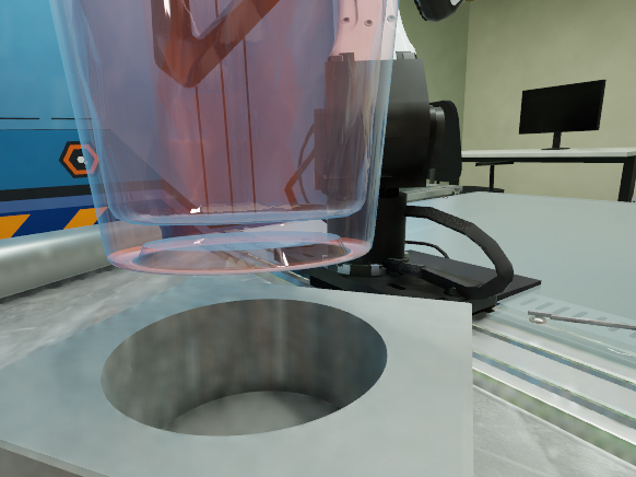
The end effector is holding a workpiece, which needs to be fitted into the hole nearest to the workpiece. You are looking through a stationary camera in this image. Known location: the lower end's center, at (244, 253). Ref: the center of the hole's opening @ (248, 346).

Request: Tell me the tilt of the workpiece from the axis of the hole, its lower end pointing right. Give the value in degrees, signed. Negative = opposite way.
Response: -1

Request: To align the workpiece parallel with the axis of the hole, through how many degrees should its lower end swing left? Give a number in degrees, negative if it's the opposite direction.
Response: -1

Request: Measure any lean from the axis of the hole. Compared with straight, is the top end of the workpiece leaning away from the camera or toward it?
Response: Away

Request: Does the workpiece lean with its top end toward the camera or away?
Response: away

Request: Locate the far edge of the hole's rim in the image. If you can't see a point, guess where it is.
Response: (245, 299)

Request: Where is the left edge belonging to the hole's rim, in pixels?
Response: (107, 359)

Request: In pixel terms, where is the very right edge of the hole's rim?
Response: (379, 333)

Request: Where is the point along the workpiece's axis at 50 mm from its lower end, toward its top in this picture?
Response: (233, 32)

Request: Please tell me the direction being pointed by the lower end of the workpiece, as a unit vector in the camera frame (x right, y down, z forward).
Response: [0.03, 0.99, 0.15]

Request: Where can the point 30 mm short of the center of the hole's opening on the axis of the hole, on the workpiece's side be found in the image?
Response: (240, 230)

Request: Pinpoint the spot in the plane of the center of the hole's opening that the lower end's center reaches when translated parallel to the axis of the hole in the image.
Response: (250, 344)

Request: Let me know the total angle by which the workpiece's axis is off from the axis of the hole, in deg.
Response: 6°
